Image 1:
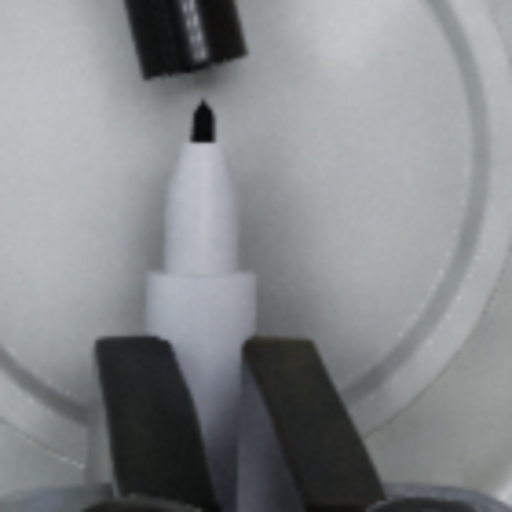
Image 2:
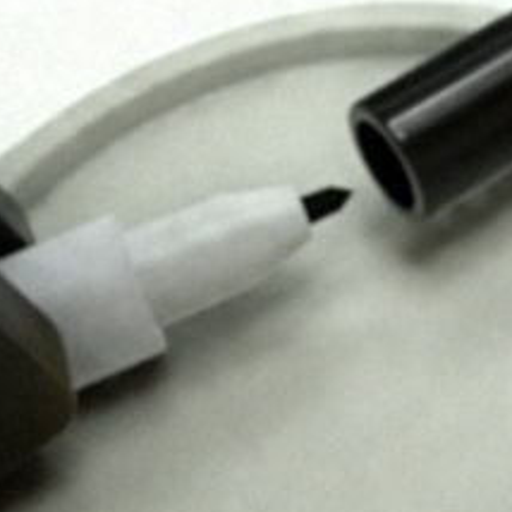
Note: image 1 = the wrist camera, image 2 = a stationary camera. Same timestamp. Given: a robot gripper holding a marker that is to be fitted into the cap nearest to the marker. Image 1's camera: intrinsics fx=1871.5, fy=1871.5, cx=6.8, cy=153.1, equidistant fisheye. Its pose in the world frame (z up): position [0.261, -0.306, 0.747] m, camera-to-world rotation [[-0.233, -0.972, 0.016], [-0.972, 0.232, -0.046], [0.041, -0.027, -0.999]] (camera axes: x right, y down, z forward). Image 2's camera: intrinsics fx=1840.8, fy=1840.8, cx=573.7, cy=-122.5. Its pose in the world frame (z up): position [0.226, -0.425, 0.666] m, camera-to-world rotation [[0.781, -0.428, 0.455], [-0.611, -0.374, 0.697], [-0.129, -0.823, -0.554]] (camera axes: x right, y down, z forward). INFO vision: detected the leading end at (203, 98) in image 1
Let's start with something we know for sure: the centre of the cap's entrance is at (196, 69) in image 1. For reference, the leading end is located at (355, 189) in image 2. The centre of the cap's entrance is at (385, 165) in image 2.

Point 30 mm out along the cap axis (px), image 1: (270, 386)
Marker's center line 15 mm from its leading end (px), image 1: (201, 262)
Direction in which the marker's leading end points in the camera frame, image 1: [0.01, -1.00, -0.01]
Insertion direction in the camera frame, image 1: [-0.23, -0.97, 0.01]
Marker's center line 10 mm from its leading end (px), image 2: (222, 246)
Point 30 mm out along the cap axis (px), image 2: (1, 399)
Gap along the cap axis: 2.8 mm
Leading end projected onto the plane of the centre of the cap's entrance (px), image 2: (387, 170)
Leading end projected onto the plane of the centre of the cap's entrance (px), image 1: (196, 69)
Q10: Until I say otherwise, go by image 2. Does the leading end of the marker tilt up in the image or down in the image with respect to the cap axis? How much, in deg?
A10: 9 degrees down
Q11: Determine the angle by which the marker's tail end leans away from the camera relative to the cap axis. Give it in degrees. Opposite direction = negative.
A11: 12
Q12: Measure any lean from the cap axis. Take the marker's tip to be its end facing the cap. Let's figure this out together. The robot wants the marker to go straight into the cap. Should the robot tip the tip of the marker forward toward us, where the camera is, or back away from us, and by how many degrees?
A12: Back away from us, 12 degrees.
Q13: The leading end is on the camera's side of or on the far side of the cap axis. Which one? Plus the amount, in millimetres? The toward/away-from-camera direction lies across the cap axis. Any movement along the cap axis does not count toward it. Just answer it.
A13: 0.2 mm to the far side
